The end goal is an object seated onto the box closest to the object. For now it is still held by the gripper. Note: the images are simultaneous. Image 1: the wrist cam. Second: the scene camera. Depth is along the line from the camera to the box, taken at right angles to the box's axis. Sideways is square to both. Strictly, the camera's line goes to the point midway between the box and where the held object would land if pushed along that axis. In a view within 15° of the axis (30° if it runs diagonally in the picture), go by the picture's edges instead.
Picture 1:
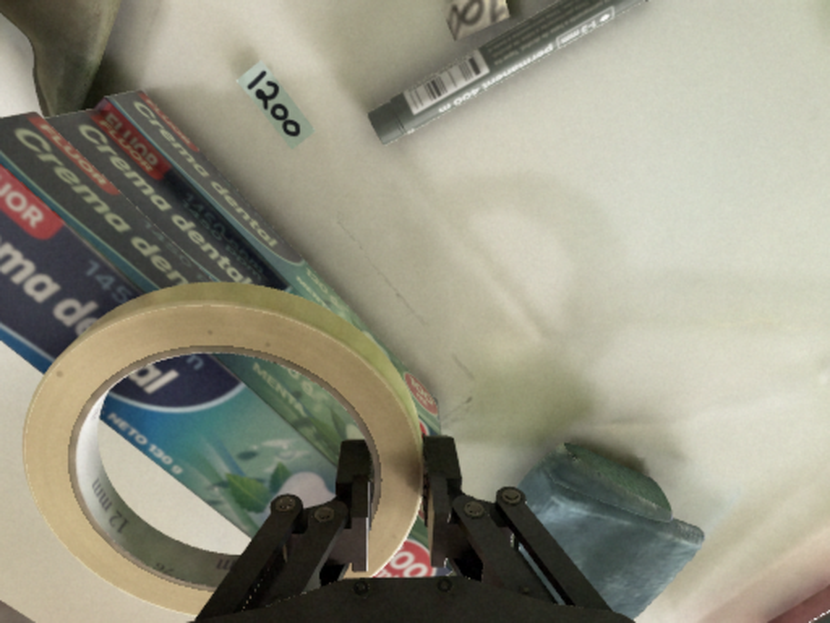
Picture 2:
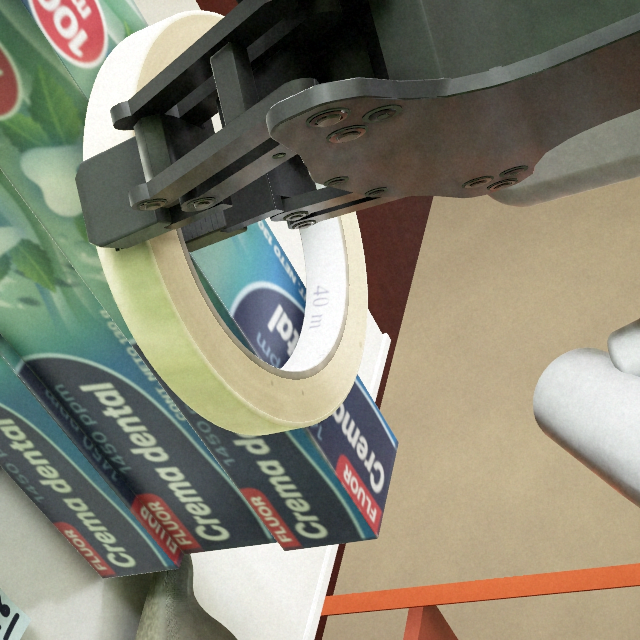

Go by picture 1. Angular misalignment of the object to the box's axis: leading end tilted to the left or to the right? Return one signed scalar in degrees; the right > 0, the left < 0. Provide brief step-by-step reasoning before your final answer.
Leading end at [238, 452]
10 mm back along its center line: [230, 474]
If it were straight, that would be at [230, 474]
The difference has a component of 0.7 px to the right
At about 3.73 px/mm, that's 0.7 / 3.73 = 0.2 mm
Its rear end leans asin(0.2 / 10) = 1° that way, so its leading end points to the left
So: -1

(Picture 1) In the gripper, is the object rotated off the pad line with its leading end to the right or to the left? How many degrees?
0 deg

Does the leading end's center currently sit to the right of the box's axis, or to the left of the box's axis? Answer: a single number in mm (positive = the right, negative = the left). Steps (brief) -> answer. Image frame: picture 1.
Leading end at [238, 452], box at [200, 427]
Gap along the axis ≈ 1.3 mm
Pushed straight on, it lands at [240, 449]
Its miss has a component of 44.7 px to the right
Scale that way ≈ 3.57 px/mm
Offset = 44.7 / 3.57 = 12.5 mm
So: 12.5

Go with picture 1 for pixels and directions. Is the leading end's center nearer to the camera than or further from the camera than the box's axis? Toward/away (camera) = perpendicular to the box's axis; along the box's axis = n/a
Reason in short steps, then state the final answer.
Picture 1: leading end at [238, 452], box at [200, 427]
Picture 2: leading end at [226, 230], box at [248, 262]
Let g be the gap along the axis, d the offset away from picture 1's camera, and s the offset to the right in picture 1
s ≈ 12.5 mm
In picture 1 it looks 2.2 mm out along the axis: 0.62 g + 0.79 d - 0.04 s = 2.2
In picture 2 it looks -3.1 mm out along the axis: 0.87 g + 0.29 d - 0.4 s = -3.1
Solving: g = 1.4 mm, d = 2.3 mm
So: Further

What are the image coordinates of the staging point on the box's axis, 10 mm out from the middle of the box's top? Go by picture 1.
[190, 448]

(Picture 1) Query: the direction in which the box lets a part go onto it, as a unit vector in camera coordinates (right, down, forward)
[-0.03, -0.40, 0.92]

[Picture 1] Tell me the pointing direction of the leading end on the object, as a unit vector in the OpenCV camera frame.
[-0.05, -0.40, 0.91]

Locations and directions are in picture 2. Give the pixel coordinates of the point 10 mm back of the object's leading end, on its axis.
[259, 220]

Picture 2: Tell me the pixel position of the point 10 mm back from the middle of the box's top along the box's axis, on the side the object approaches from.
[280, 253]

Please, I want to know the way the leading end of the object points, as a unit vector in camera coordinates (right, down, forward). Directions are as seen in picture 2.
[-0.86, 0.22, 0.46]

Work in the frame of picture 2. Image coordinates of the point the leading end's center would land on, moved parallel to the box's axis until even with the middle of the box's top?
[222, 232]

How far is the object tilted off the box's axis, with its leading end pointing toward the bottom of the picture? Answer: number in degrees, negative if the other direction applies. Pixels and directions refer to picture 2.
0

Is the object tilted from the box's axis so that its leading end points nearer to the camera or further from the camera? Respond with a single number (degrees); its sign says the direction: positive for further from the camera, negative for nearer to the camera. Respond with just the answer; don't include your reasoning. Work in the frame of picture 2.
1

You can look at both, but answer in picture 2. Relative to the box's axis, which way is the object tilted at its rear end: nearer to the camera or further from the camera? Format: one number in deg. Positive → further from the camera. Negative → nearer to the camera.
-1

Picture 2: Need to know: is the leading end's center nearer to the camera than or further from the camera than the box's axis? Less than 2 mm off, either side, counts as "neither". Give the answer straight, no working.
Nearer
